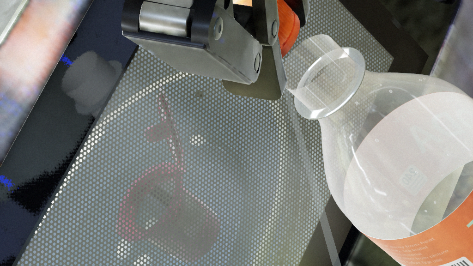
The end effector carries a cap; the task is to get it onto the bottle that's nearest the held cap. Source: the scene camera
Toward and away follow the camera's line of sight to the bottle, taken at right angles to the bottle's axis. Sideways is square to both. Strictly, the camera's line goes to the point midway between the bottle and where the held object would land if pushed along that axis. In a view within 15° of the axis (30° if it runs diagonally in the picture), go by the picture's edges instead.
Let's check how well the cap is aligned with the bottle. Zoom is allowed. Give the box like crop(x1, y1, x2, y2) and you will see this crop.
crop(210, 0, 420, 210)
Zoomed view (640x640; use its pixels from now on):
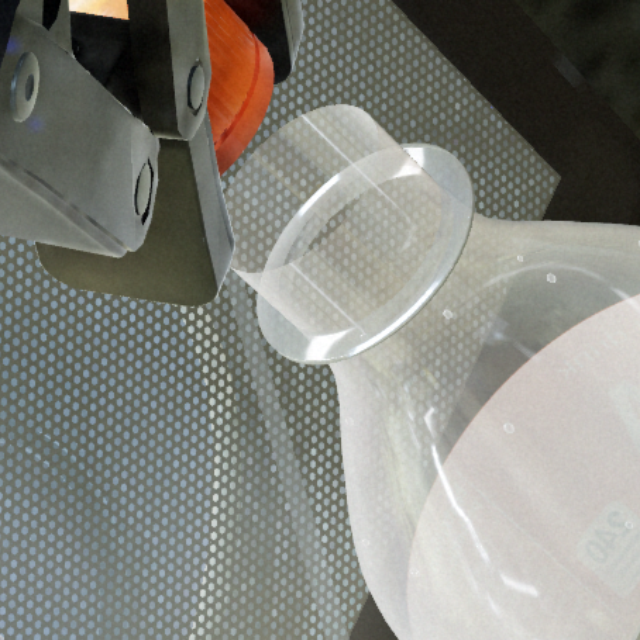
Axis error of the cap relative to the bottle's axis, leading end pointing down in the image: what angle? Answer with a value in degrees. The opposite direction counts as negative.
3
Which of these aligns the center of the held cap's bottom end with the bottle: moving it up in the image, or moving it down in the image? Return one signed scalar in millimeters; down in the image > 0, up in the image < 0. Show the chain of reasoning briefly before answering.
Leading end at (169, 128), bottle at (359, 247)
Gap along the axis ≈ 34.6 mm
Pushed straight on, it lands at (344, 291)
Its miss has a component of 41.3 px down in the image
Scale that way ≈ 8.06 px/mm
Offset = 41.3 / 8.06 = 5.1 mm
=> -5.1
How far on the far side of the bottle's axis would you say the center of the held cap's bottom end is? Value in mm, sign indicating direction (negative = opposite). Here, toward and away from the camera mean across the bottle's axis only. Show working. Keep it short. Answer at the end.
Leading end at (169, 128), bottle at (359, 247)
Gap along the axis ≈ 34.6 mm
Pushed straight on, it lands at (344, 291)
Its miss has a component of 19.4 px toward the camera
Scale that way ≈ 4.61 px/mm
Offset = 19.4 / 4.61 = 4.2 mm
=> -4.2
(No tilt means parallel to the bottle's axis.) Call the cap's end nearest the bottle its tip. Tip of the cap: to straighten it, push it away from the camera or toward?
Toward
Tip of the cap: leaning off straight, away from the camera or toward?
Away
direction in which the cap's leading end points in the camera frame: [0.59, 0.57, 0.58]
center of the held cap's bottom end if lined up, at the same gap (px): (186, 84)
